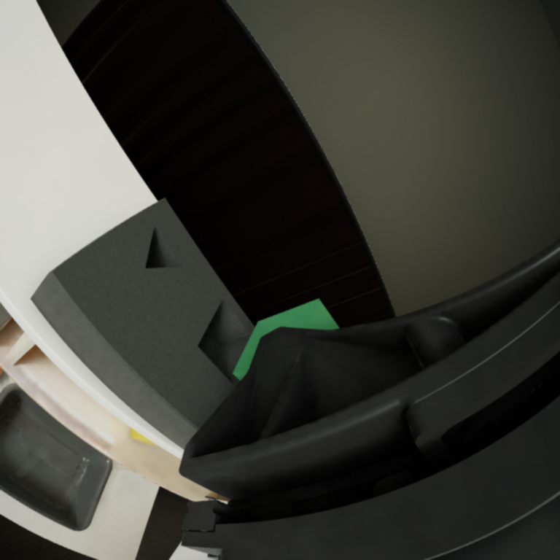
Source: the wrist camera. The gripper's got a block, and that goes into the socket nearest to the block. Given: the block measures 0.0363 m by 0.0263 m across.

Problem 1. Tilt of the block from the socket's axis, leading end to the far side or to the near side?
Far side
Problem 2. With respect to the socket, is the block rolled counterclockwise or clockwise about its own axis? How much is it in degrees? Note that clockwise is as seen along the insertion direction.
1 deg clockwise
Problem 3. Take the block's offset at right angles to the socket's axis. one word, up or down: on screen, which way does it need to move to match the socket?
up
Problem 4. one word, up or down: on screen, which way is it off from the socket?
down
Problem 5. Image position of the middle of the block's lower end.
(261, 361)
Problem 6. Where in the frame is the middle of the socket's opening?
(227, 339)
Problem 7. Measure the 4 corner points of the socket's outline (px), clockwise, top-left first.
(223, 298), (250, 334), (232, 384), (197, 345)
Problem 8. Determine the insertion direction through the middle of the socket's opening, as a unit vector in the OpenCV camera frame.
[-0.86, 0.35, 0.37]
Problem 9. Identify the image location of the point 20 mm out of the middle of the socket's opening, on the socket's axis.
(257, 330)
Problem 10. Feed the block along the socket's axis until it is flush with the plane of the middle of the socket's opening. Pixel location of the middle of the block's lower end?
(236, 368)
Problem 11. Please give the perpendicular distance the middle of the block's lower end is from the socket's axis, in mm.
16.6
